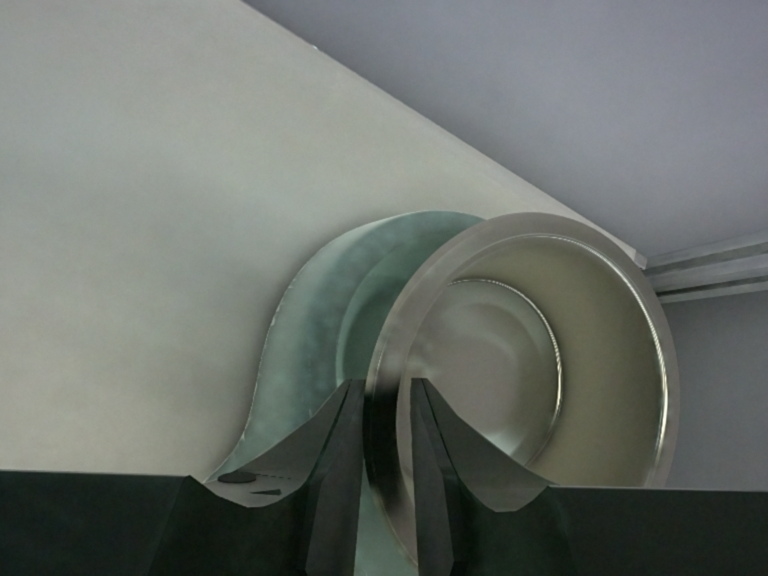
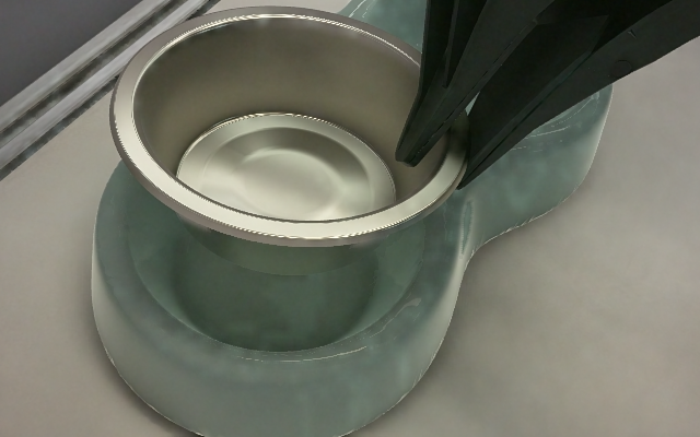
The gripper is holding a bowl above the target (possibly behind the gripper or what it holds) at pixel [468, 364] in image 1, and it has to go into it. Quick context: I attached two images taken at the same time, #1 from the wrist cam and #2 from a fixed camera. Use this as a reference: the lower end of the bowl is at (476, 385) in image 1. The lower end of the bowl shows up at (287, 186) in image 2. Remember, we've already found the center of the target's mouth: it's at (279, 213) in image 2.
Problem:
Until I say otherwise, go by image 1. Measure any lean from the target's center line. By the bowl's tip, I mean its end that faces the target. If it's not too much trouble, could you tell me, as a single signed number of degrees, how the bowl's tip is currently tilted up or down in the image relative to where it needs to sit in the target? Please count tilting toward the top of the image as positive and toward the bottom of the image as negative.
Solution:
+7.2°

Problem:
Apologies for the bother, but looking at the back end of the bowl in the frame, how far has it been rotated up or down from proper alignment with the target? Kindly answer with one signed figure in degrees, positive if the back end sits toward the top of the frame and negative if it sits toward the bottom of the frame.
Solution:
-7.2°

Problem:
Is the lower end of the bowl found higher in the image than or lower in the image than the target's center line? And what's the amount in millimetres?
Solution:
Lower, 8.6 mm

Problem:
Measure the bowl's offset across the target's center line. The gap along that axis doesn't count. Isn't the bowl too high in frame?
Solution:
No

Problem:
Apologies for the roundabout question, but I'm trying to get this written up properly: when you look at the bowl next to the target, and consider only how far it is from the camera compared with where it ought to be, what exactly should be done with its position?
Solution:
Move it farther from the camera

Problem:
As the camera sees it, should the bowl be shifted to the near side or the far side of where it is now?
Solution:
the far side
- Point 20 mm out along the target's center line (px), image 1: (495, 365)
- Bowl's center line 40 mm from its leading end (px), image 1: (542, 405)
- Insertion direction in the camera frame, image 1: [-0.38, 0.16, 0.91]
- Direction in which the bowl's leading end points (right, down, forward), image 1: [-0.38, 0.03, 0.93]
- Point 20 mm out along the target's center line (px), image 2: (281, 184)
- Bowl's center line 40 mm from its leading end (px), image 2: (296, 111)
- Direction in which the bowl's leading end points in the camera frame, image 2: [-0.14, 0.67, 0.73]
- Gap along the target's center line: 7.9 mm
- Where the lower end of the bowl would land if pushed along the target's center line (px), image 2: (286, 198)
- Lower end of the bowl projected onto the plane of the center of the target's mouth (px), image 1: (466, 384)
